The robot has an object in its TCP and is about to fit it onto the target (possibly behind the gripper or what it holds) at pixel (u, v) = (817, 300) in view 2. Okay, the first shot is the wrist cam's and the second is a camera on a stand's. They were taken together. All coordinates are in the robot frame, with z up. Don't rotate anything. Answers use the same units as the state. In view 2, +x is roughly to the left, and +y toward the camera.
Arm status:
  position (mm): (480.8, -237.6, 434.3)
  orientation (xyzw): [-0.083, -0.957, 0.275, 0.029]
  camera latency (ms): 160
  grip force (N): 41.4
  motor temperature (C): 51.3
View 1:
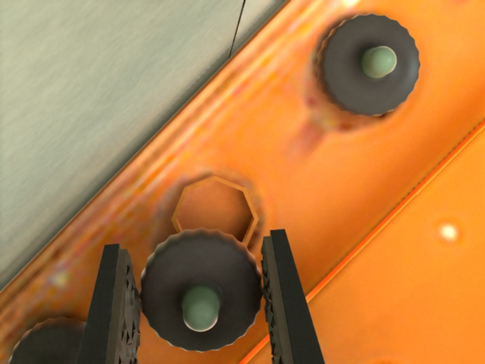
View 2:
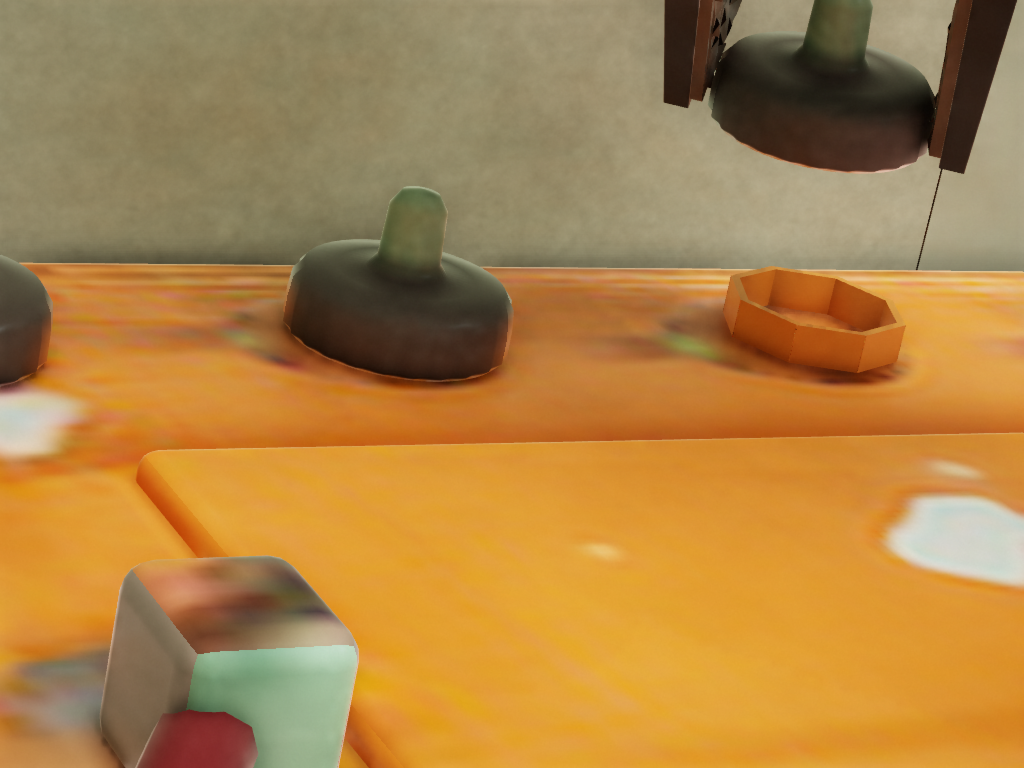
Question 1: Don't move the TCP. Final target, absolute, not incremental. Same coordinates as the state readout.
(480.8, -237.6, 434.3)

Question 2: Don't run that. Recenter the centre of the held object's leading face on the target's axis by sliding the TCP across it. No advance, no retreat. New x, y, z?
(473.0, -250.5, 434.3)
